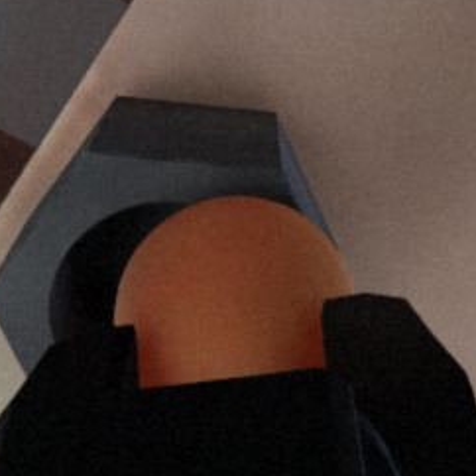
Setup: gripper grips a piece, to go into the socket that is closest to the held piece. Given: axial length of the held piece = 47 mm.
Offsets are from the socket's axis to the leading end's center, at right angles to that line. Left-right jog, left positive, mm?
10 mm
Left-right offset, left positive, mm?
-10 mm
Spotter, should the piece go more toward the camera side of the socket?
No
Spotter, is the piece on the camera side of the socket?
Yes
